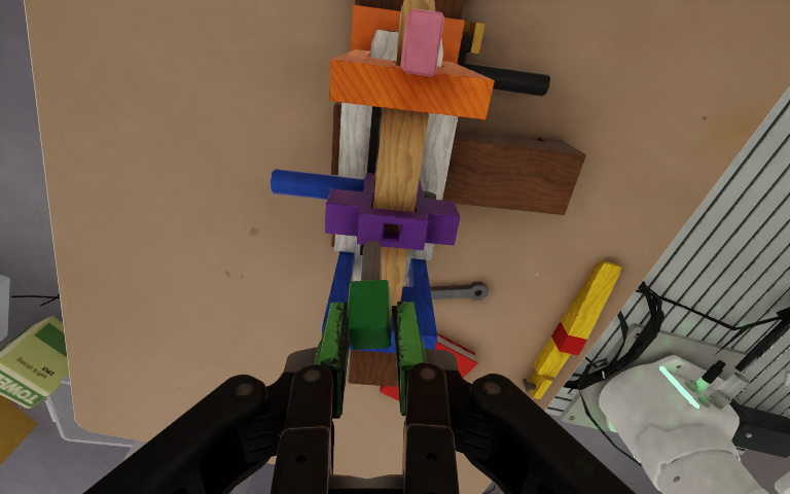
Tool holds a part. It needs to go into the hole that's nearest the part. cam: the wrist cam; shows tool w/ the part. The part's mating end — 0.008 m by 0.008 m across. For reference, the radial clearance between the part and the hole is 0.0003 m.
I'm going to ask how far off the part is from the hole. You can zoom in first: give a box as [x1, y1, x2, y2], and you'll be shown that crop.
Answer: [310, 180, 420, 290]
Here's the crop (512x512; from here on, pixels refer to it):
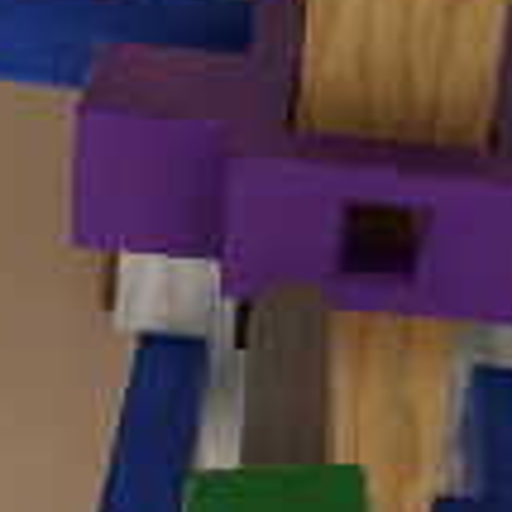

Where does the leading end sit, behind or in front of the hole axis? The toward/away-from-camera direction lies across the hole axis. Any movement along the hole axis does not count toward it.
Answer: in front

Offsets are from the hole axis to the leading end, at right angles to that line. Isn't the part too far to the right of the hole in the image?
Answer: No

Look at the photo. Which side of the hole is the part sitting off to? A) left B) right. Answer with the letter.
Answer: A

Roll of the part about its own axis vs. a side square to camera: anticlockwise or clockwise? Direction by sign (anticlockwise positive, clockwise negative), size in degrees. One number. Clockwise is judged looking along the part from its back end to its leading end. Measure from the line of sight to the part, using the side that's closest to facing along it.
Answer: 8

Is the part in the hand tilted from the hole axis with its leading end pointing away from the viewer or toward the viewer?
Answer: toward

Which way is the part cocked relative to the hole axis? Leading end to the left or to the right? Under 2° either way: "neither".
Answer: neither

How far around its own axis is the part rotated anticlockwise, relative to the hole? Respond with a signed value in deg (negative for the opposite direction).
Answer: 10

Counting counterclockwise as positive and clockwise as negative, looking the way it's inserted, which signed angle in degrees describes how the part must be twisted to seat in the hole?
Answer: -10°
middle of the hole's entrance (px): (383, 243)
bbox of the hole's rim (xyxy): [338, 202, 430, 284]
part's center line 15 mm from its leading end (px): (290, 407)
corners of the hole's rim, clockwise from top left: (346, 202), (430, 210), (420, 284), (338, 276)
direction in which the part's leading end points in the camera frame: [-0.01, -0.70, 0.72]
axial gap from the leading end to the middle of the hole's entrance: 18.8 mm
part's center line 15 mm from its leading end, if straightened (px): (288, 375)
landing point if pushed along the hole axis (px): (302, 218)
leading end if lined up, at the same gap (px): (384, 326)
